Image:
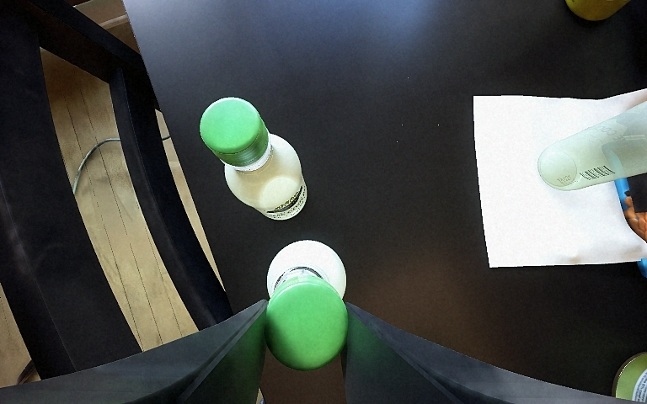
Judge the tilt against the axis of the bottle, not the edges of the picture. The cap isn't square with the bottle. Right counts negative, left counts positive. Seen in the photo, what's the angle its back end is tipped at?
-5°
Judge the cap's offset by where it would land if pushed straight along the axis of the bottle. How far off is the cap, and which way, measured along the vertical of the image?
3 mm toward the bottom
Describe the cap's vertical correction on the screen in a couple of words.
Move it up
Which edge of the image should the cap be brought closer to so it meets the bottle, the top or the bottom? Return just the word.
top
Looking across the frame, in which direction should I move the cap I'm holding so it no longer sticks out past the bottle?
To the left.
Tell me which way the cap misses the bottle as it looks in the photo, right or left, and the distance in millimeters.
Right, 3 millimeters
